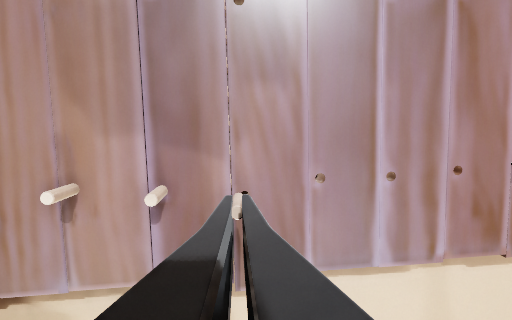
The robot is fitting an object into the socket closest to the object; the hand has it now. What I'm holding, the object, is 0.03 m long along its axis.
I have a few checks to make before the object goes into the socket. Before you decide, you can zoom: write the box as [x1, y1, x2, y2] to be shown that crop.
[180, 150, 280, 250]
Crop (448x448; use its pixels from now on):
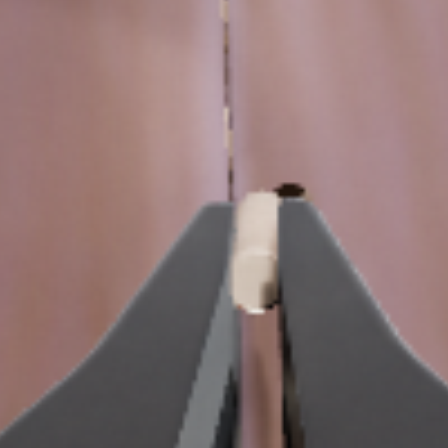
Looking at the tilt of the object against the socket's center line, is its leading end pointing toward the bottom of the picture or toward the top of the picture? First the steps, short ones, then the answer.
Leading end at [262, 215]
30 mm back along its center line: [255, 281]
If it were straight, that would be at [277, 297]
The difference has a component of 16.8 px toward the top of the picture
At about 11.71 px/mm, that's 16.8 / 11.71 = 1.4 mm
Its back end leans asin(1.4 / 30) = 3° that way, so its leading end points toward the bottom of the picture
Final answer: Down
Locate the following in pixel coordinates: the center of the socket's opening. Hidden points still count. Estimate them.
[290, 207]
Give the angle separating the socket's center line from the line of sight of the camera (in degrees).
13
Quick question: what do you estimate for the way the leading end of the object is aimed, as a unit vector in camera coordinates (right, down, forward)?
[-0.05, -0.04, 1.00]
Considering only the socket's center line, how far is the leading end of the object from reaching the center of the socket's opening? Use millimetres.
Hard to tell when looking along the axis: probably 4 to 19 mm. A side view would settle it.
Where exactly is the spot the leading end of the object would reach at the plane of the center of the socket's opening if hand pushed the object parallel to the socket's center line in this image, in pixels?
[259, 203]
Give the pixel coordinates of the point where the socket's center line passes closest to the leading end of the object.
[293, 219]
